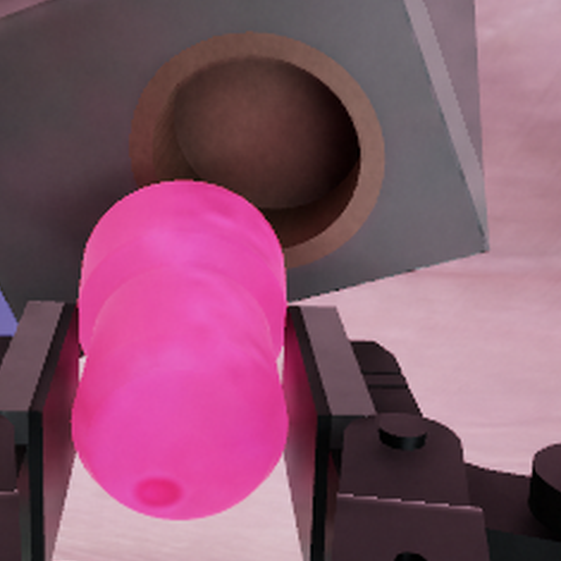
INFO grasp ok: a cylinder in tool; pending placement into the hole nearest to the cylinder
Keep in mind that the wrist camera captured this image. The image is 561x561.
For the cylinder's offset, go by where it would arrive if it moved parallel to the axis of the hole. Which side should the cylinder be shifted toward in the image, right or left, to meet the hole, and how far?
Right, 4 mm

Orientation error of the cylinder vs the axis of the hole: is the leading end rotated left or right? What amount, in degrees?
10.5° left

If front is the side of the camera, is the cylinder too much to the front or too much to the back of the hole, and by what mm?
Too much to the back, 17 mm.

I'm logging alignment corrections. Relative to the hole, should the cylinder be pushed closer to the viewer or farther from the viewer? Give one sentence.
It should be pushed closer to the viewer.
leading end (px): (183, 266)
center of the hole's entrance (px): (254, 156)
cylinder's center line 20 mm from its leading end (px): (182, 330)
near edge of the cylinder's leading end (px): (216, 182)
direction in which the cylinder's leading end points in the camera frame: [-0.01, -0.42, 0.91]
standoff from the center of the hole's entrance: 13 mm
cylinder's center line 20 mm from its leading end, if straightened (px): (156, 328)
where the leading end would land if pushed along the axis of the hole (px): (199, 230)
